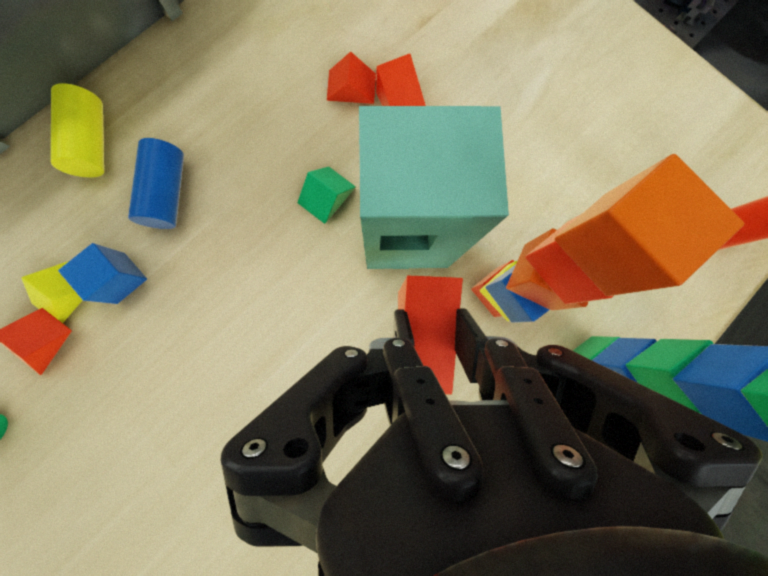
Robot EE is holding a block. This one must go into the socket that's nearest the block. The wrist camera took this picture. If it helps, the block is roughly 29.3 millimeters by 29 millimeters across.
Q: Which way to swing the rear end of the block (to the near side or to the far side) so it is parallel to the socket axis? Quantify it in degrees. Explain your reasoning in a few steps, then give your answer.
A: If it were straight, the block would be seen about 82° from end-on
It's seen about 71° from end-on
Its rear end leans 82 - 71 = 11° to the near side, so its leading end points to the far side
Answer: 11° to the far side
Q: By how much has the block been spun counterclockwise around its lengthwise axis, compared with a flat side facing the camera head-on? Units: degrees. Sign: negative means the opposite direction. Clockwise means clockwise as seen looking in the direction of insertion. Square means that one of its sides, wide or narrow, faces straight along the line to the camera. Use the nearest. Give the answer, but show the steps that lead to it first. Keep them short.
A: Across its leading end, its midline runs from (402, 284) to (453, 286)
Square to the camera, that would run from (401, 286) to (455, 284)
So it's rolled about 16° clockwise
Answer: -16
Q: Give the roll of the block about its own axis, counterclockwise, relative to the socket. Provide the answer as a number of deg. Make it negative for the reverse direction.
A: -6
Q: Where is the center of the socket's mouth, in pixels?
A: (406, 243)
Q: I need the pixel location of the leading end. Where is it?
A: (428, 285)
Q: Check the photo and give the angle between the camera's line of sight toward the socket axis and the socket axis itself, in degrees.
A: 74
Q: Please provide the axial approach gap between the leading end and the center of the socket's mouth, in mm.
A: 24.8
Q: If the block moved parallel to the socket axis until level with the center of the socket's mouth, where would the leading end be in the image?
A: (426, 242)
